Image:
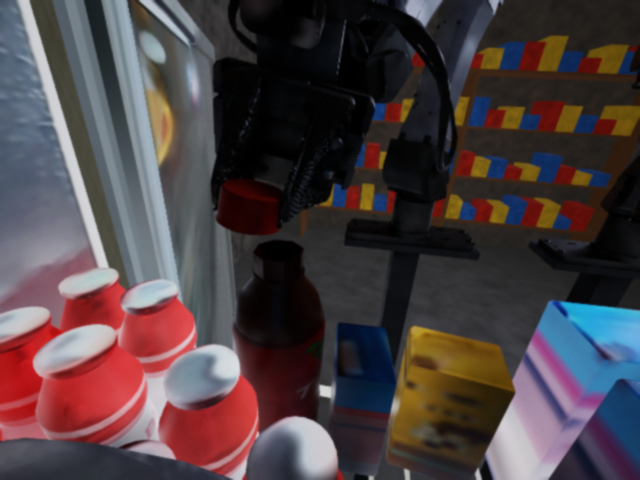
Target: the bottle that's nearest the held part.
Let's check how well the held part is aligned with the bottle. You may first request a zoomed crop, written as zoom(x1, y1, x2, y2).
zoom(120, 140, 320, 340)
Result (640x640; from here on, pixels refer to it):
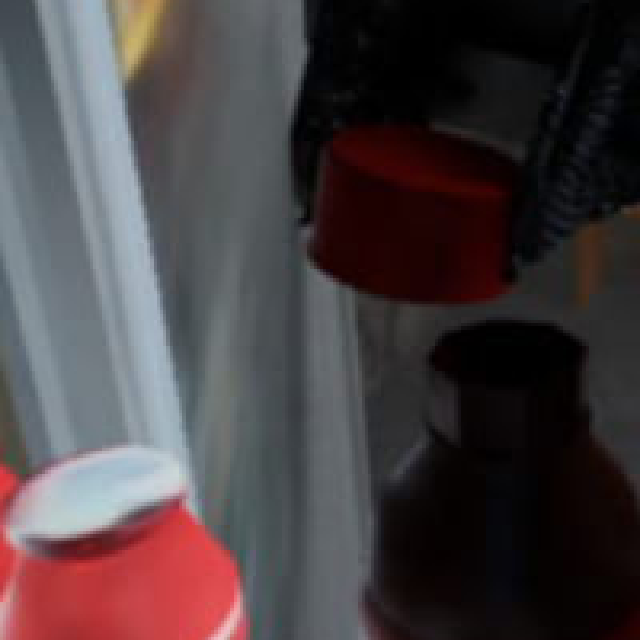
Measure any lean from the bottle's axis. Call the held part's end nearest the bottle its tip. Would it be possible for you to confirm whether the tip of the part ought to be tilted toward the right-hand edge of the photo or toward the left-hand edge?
It ought to be tilted toward the right-hand edge.
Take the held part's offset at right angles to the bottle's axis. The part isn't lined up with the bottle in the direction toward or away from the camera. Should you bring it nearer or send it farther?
Nearer
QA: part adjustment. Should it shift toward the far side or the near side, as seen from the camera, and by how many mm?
Near side, 6.1 mm
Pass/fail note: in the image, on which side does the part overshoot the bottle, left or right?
Left
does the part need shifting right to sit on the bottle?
yes
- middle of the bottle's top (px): (508, 353)
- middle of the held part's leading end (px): (414, 257)
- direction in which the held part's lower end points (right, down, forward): [-0.24, 0.88, 0.41]
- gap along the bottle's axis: 13.5 mm
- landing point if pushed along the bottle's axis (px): (419, 338)
